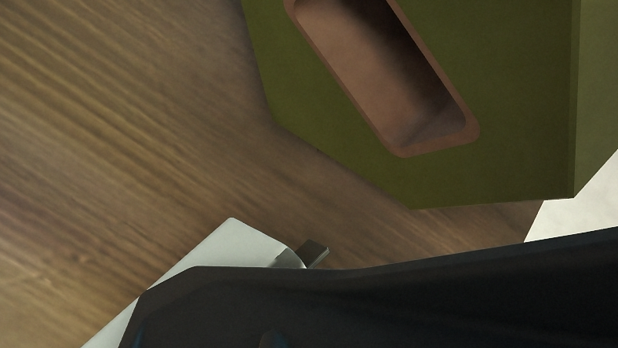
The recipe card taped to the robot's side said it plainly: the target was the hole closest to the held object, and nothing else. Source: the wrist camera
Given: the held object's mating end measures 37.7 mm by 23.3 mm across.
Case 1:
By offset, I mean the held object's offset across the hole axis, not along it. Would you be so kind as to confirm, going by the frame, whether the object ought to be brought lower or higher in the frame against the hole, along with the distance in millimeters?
Higher, 24 mm
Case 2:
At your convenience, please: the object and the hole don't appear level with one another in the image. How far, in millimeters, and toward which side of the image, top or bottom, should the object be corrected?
Toward the top, 24 mm
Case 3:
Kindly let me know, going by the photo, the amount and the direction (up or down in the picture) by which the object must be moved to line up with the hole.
Up, 24 mm
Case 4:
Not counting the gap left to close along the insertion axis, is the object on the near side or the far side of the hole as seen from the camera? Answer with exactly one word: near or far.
far
